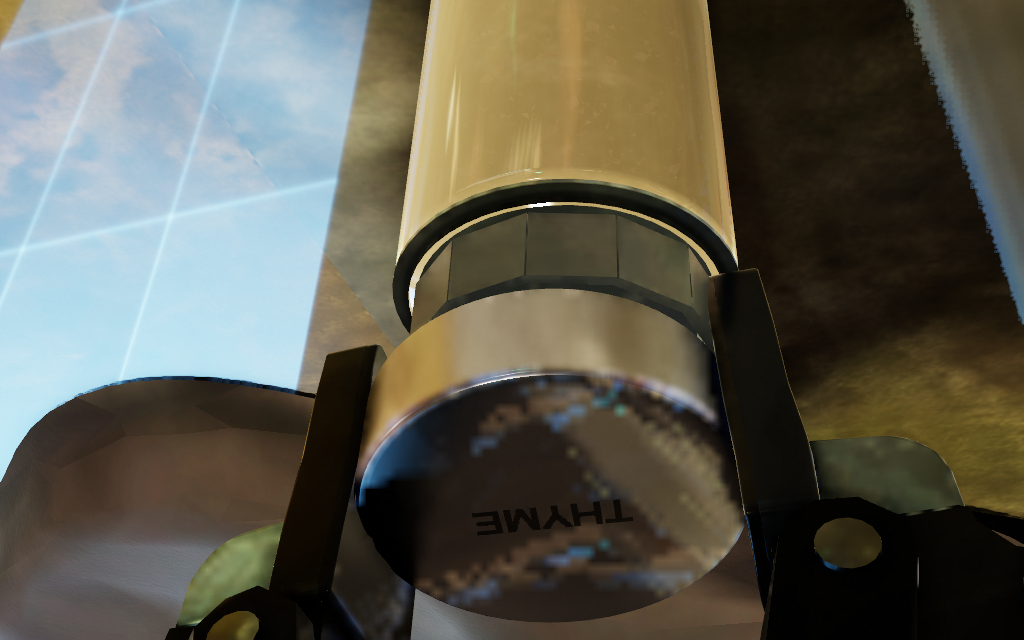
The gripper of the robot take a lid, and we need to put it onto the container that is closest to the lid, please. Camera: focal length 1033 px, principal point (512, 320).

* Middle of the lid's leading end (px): (550, 429)
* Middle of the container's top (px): (564, 371)
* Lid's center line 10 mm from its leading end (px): (552, 495)
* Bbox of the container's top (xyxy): [409, 274, 722, 447]
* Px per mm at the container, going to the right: 8.4
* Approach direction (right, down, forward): [0.04, -0.81, 0.59]
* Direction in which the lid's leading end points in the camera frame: [0.01, -0.65, 0.76]
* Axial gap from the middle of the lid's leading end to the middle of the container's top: 6 mm
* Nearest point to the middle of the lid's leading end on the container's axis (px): (564, 416)
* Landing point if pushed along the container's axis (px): (550, 385)

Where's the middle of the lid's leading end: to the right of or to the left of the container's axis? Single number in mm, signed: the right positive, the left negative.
-2

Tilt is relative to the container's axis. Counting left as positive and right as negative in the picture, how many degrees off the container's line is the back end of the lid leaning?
-2.1°

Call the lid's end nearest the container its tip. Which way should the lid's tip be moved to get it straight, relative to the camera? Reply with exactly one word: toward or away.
toward

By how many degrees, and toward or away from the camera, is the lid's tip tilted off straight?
13.0 degrees, away from the camera.

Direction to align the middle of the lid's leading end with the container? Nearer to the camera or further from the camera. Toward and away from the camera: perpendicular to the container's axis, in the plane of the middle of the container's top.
Nearer

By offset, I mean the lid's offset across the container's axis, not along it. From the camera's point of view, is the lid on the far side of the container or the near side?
The far side
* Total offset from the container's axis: 4 mm
